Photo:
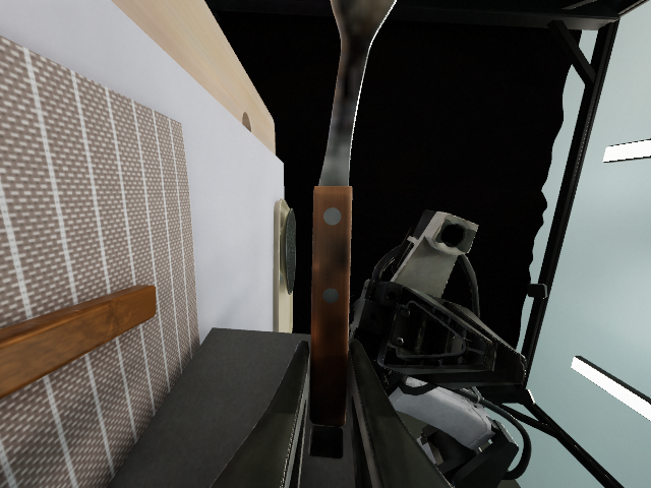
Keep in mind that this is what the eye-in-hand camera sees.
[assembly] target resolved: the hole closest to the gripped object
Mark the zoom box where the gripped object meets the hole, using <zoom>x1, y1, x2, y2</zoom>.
<zoom>240, 258, 470, 488</zoom>
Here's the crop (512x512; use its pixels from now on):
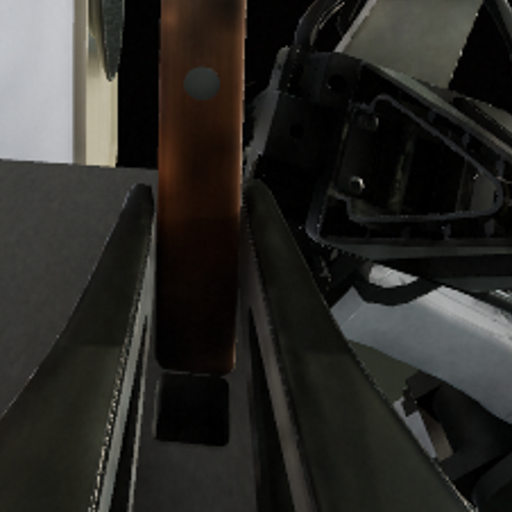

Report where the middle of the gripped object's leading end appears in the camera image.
(196, 351)

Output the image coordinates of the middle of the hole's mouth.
(192, 407)

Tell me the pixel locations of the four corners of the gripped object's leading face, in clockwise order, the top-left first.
(164, 322), (232, 330), (231, 383), (155, 373)

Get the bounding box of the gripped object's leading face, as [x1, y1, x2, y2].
[155, 322, 232, 383]

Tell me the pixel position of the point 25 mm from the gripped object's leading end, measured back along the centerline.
(200, 242)

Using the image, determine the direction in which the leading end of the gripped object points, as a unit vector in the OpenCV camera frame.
[-0.03, 0.97, 0.25]

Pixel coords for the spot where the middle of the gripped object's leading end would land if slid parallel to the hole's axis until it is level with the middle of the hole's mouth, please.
(192, 403)

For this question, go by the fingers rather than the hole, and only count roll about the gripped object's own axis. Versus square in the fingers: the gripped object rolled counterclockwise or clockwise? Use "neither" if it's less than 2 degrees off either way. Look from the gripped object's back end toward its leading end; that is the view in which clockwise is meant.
Clockwise

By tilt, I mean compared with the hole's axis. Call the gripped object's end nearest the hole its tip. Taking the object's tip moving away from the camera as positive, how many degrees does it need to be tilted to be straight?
12°

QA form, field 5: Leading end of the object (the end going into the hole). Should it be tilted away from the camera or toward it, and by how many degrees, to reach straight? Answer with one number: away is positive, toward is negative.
12°

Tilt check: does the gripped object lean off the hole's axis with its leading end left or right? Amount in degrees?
Right, 1 degree
